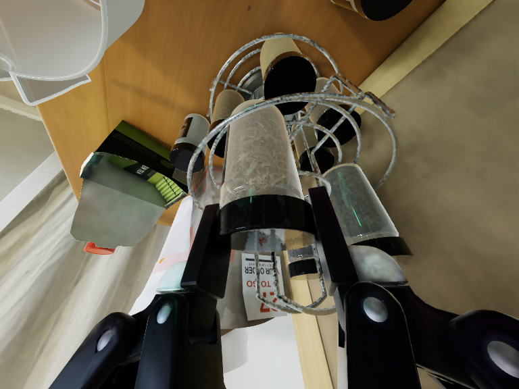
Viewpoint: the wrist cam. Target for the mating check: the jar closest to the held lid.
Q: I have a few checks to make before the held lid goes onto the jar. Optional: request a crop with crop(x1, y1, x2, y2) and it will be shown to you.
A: crop(210, 130, 380, 300)
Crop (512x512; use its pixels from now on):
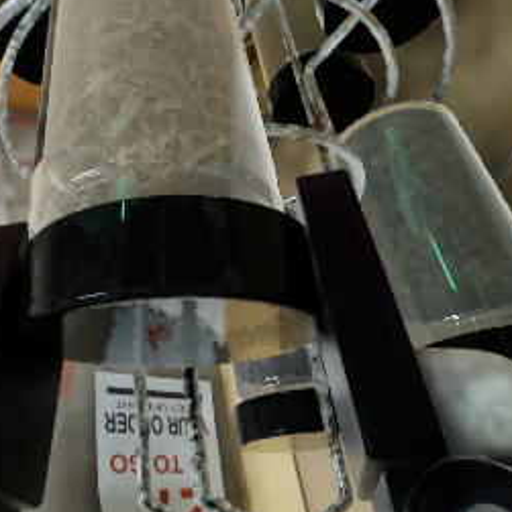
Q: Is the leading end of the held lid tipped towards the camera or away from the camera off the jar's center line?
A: towards
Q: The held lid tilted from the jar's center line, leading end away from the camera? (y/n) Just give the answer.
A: no
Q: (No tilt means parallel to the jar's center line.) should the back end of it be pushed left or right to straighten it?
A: right
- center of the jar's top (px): (157, 243)
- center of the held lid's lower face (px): (169, 262)
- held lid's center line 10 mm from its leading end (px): (171, 323)
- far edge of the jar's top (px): (162, 294)
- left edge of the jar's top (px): (31, 253)
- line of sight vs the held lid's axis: 68°
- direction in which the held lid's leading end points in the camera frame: [-0.02, -0.87, 0.49]
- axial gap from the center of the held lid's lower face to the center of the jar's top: 0.0035 m
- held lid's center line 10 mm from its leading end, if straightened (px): (174, 321)
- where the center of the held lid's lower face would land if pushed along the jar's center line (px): (167, 243)
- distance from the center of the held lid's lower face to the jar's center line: 0.0017 m
